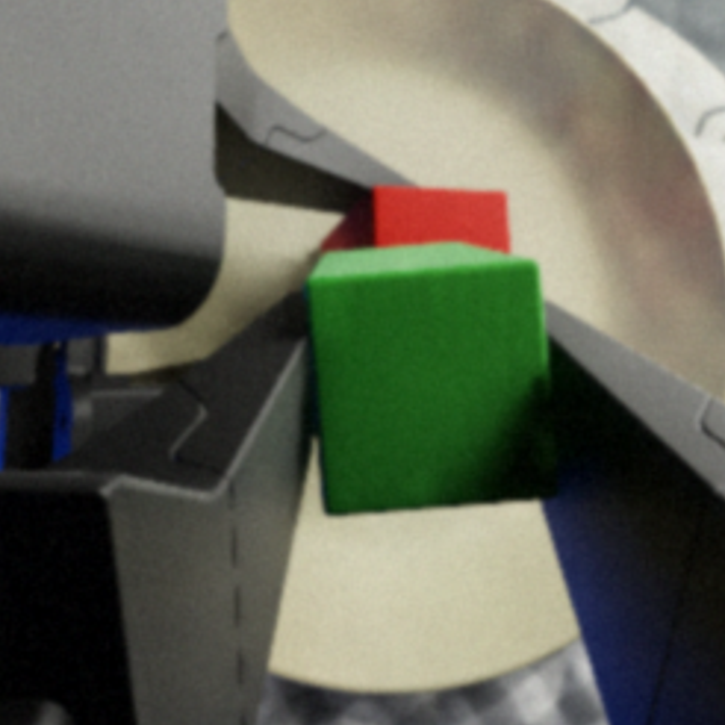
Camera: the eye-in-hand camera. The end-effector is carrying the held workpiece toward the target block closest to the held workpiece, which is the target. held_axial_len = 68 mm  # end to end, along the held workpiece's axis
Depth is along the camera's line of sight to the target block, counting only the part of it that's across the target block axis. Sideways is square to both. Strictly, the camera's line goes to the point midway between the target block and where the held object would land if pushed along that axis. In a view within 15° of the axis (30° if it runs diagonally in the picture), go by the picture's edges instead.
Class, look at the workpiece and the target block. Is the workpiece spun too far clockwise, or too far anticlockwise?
anticlockwise
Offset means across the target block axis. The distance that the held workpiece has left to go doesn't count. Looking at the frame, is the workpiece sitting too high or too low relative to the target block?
Too low
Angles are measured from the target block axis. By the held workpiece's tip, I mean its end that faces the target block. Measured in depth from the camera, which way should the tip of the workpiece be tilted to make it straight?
Toward the camera
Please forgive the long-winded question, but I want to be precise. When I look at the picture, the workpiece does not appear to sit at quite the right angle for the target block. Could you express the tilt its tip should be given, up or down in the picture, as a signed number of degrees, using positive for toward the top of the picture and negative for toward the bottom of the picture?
-6.9°
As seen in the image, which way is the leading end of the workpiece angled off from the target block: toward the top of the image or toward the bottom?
top
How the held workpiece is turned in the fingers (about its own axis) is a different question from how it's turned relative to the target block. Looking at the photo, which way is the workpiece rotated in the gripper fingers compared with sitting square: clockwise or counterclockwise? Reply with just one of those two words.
counterclockwise
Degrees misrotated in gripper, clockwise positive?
-6.3°
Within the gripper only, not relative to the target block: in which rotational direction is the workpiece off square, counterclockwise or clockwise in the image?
Counterclockwise
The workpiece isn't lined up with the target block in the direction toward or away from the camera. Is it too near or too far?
Too near
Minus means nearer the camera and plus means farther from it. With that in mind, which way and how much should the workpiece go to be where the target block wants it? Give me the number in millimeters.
+17.6 mm
